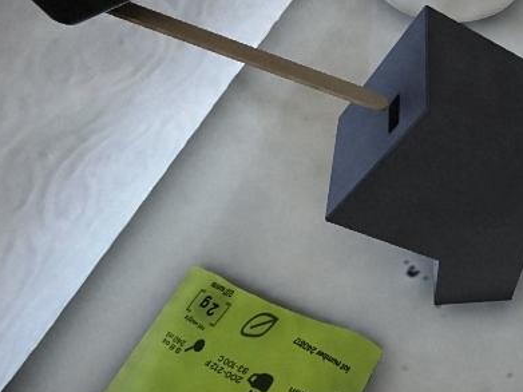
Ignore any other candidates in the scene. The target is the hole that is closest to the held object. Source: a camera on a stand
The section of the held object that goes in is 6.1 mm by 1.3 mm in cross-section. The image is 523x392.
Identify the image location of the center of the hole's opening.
(393, 113)
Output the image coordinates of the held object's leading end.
(386, 105)
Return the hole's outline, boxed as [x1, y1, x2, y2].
[388, 94, 399, 132]
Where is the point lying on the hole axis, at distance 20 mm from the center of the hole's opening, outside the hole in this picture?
(308, 74)
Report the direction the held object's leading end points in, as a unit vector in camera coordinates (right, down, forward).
[0.92, 0.32, 0.22]
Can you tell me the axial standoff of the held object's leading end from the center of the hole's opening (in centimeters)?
0.1
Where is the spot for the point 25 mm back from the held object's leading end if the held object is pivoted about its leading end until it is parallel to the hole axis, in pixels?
(279, 55)
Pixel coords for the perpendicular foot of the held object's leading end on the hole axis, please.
(388, 111)
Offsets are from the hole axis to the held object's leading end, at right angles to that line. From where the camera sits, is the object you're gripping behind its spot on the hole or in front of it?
Behind
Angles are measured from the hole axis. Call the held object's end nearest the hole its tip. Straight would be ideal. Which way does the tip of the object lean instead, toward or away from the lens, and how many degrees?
Toward the lens, 9°
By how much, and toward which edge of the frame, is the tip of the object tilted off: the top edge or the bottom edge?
4° toward the top edge
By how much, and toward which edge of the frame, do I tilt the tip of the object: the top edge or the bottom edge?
4° toward the bottom edge
